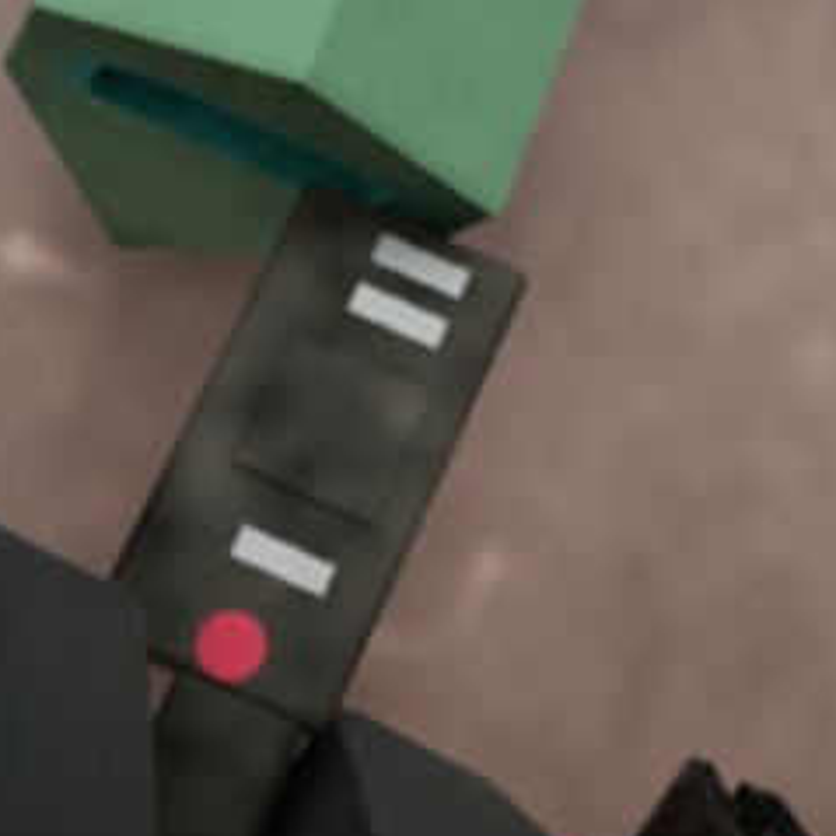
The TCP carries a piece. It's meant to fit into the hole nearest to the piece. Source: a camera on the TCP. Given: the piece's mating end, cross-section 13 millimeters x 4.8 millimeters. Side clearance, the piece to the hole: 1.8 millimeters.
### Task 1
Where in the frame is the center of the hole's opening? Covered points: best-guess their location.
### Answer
(239,139)
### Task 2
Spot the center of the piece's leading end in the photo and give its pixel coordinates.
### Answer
(417,235)
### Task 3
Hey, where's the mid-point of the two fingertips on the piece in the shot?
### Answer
(199,734)
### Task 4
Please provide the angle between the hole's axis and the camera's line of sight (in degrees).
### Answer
76
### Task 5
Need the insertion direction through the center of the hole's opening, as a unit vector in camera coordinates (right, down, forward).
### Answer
[0.36, -0.89, 0.28]
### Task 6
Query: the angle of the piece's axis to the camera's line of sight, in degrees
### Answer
70
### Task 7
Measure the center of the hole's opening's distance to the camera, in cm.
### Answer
11.7 cm
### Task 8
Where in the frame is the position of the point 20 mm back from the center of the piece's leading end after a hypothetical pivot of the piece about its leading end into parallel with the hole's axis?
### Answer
(277,589)
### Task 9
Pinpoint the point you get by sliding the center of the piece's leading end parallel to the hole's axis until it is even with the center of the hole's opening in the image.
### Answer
(421,223)
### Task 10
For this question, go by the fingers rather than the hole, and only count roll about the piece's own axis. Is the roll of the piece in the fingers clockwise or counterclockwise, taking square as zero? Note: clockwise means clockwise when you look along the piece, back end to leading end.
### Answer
counterclockwise
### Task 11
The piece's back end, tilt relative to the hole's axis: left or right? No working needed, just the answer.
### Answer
left
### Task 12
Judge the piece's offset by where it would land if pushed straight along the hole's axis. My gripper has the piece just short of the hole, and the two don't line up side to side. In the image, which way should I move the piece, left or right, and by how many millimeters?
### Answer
Left, 11 mm
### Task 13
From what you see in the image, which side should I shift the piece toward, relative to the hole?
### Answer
The left
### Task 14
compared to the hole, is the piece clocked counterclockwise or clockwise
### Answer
counterclockwise
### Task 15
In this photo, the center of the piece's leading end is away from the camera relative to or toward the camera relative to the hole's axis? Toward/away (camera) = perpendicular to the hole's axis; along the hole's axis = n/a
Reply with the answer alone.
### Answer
away
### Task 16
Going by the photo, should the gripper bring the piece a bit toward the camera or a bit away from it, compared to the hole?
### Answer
A bit toward the camera, 2 mm.
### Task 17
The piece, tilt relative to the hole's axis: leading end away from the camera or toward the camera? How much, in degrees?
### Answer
6° away
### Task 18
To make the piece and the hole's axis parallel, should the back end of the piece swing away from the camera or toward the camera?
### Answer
away
